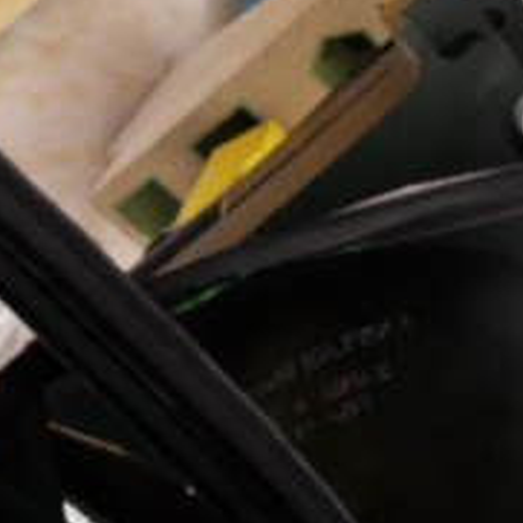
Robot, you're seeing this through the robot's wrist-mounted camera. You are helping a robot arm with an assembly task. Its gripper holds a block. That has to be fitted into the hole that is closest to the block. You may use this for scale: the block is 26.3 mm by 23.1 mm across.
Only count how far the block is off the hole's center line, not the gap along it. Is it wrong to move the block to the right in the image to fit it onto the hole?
Yes
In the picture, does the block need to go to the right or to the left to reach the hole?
It needs to go to the left.
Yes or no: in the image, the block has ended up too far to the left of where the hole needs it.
No
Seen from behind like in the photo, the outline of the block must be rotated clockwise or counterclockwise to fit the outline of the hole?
counterclockwise
